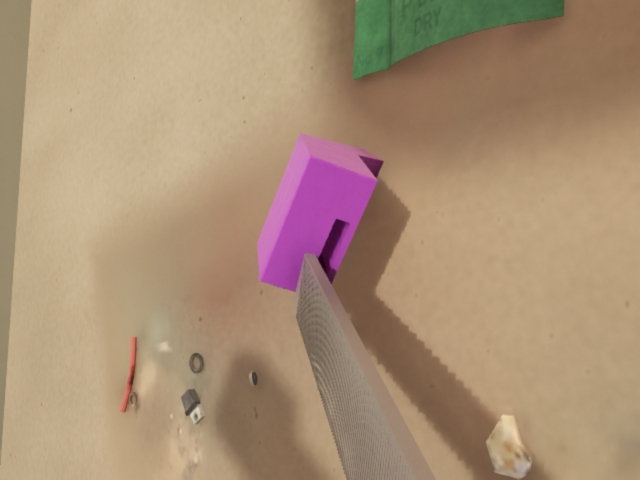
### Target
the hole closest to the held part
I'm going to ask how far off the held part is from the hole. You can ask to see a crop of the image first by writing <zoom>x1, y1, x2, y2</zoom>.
<zoom>190, 190, 410, 410</zoom>
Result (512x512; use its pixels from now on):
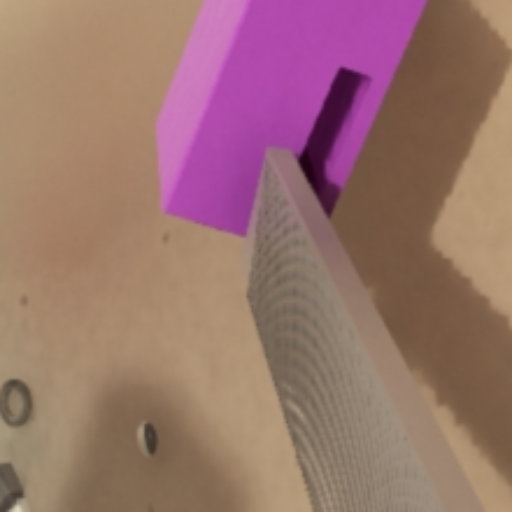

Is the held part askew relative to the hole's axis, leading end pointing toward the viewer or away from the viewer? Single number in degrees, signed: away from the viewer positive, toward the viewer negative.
4

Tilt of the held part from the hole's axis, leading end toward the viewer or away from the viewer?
Away
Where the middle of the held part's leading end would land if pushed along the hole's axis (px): (262, 198)

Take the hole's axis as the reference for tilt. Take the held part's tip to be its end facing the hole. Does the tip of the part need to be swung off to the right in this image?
Yes.

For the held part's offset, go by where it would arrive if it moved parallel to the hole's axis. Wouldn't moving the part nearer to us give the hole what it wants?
Yes

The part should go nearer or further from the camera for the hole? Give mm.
Nearer, 7.5 mm.

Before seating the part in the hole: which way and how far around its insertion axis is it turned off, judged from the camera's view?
counterclockwise 7°

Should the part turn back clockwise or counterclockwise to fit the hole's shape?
clockwise

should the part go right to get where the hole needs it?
yes
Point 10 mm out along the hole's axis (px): (338, 159)
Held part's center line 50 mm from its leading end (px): (325, 348)
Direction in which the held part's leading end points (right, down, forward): [-0.18, -0.30, 0.94]
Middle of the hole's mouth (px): (329, 134)
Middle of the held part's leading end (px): (264, 205)
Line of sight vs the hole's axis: 24°
